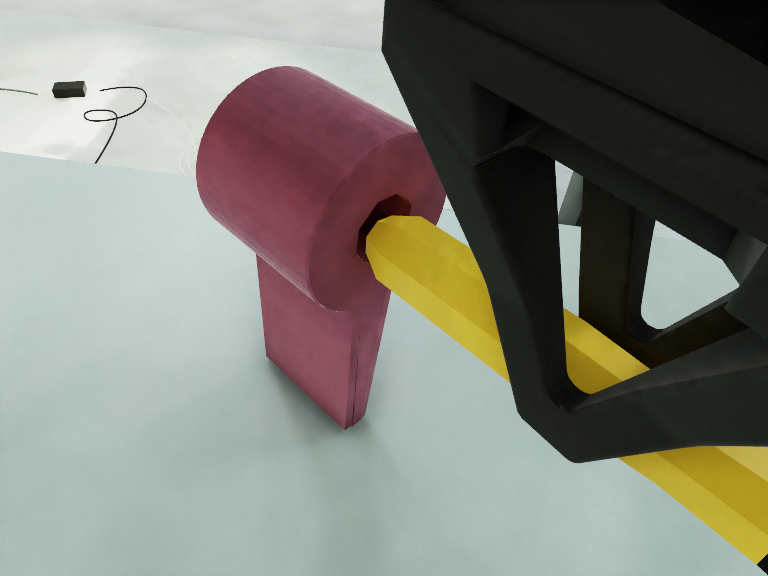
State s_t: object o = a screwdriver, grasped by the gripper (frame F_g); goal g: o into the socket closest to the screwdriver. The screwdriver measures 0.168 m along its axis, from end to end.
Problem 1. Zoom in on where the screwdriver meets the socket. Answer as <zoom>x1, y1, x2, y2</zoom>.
<zoom>240, 130, 510, 400</zoom>
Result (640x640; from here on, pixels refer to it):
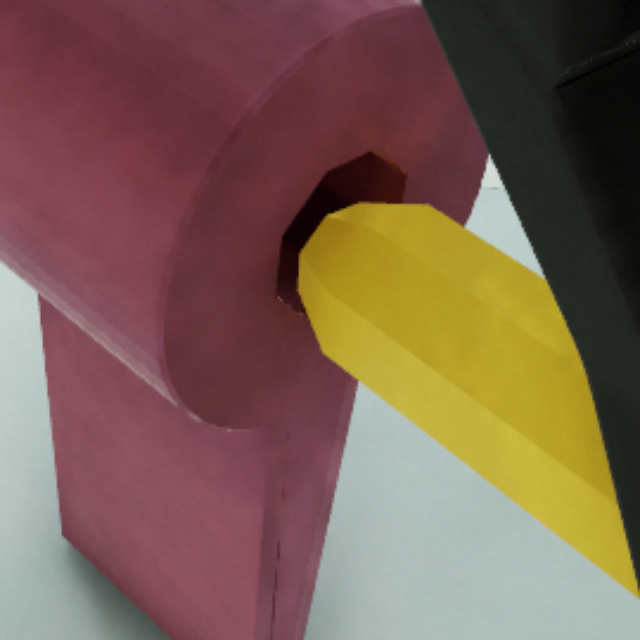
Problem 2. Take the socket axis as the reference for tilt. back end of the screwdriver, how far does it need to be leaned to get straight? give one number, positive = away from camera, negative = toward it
+7°
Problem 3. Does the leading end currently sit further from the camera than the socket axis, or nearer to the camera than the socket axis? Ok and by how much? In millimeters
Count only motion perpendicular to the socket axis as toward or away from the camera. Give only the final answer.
0.0 mm
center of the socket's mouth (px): (342, 234)
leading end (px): (339, 254)
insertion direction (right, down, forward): [-0.71, -0.53, 0.46]
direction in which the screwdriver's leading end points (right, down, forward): [-0.65, -0.51, 0.56]
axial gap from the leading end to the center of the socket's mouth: 1.0 mm
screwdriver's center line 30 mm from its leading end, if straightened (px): (563, 407)
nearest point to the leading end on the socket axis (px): (349, 239)
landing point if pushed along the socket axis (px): (332, 249)
